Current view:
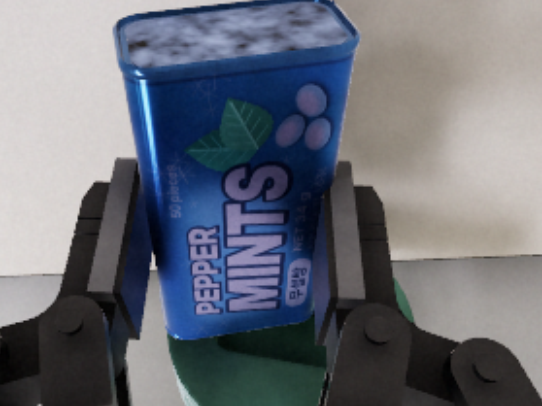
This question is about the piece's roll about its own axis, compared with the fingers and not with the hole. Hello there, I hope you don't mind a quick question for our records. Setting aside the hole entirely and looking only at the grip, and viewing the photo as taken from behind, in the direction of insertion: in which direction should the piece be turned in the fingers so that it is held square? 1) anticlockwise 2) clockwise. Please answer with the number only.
2
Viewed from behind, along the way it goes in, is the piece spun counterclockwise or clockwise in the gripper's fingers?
counterclockwise
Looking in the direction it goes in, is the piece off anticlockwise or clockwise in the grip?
anticlockwise
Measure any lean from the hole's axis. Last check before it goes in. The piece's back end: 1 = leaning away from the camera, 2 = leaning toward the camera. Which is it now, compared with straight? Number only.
1
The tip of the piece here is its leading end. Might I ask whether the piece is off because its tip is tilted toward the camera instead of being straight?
Yes
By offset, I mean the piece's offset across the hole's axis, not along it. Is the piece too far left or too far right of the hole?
left
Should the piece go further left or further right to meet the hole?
right
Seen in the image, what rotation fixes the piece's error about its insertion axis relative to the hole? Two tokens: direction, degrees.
clockwise 22
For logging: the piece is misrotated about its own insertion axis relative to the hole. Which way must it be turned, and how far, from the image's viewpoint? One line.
clockwise 22 degrees
